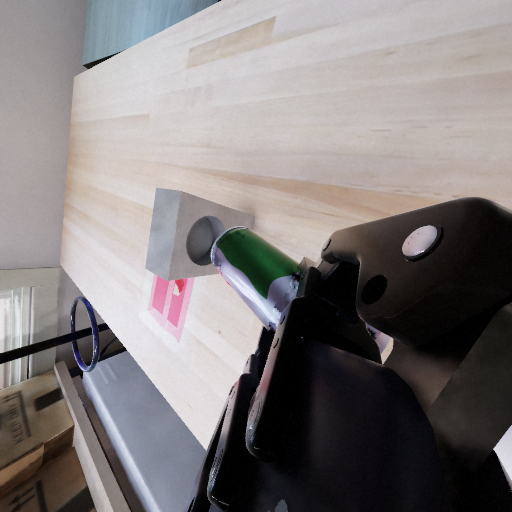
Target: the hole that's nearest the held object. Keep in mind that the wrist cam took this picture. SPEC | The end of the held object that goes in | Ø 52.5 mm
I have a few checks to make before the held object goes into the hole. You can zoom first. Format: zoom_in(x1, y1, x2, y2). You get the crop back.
zoom_in(130, 170, 320, 360)
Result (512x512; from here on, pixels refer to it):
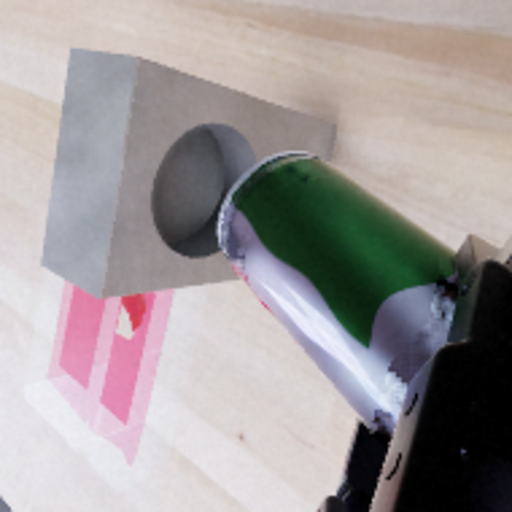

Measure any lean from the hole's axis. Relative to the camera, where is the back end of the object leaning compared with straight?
Toward the camera

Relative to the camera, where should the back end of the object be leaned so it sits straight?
Away from the camera
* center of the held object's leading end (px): [279, 213]
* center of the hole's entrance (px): [211, 192]
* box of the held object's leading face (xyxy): [217, 150, 333, 269]
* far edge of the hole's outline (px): [254, 206]
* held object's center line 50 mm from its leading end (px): [365, 291]
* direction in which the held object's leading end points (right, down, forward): [-0.61, -0.50, 0.61]
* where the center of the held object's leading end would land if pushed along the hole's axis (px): [211, 191]
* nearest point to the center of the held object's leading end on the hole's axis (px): [278, 214]
